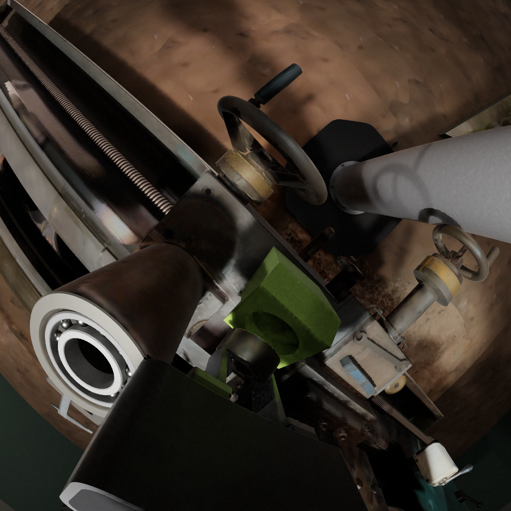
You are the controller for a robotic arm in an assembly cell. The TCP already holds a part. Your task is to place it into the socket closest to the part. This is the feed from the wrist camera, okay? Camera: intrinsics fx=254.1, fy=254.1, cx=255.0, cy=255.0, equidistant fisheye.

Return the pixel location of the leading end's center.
(255, 346)

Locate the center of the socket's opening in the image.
(270, 334)

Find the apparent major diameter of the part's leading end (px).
59 px

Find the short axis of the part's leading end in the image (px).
20 px

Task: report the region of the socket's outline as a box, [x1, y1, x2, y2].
[245, 311, 299, 355]

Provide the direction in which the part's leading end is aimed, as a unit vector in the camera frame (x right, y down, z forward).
[0.54, -0.60, 0.59]

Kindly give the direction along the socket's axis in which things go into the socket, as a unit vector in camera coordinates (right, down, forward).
[0.51, -0.49, 0.71]

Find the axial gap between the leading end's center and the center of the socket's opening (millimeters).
22 mm

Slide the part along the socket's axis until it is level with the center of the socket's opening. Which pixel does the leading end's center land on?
(267, 329)

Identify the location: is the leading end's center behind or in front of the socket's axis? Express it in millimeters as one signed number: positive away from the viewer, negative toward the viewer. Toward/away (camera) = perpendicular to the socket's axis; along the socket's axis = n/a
-4

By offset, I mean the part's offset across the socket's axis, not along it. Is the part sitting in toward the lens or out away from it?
in

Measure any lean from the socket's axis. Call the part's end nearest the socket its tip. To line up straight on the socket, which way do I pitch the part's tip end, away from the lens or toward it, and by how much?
Away from the lens, 10°
